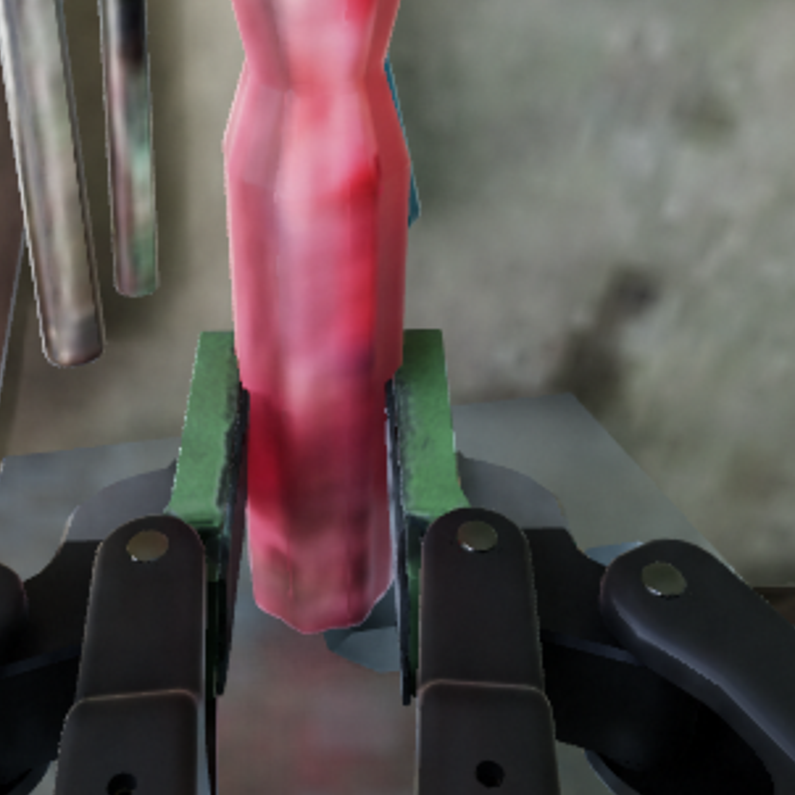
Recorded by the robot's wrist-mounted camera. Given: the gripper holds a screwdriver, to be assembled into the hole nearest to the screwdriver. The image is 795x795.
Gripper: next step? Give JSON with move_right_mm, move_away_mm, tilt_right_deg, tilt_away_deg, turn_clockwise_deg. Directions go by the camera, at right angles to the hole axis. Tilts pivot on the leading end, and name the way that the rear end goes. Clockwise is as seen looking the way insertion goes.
{"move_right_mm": 11.8, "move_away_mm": -0.3, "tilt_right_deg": -1, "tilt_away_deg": 17, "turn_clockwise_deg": 0}
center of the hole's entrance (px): (393, 620)
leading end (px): (321, 579)
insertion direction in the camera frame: [0.03, 0.97, 0.24]
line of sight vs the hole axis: 54°
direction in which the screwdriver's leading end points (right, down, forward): [0.01, 0.86, 0.51]
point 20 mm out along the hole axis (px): (391, 512)
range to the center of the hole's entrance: 19.0 cm
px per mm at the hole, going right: 6.0
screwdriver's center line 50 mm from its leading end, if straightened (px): (310, 292)
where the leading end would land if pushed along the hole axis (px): (322, 620)
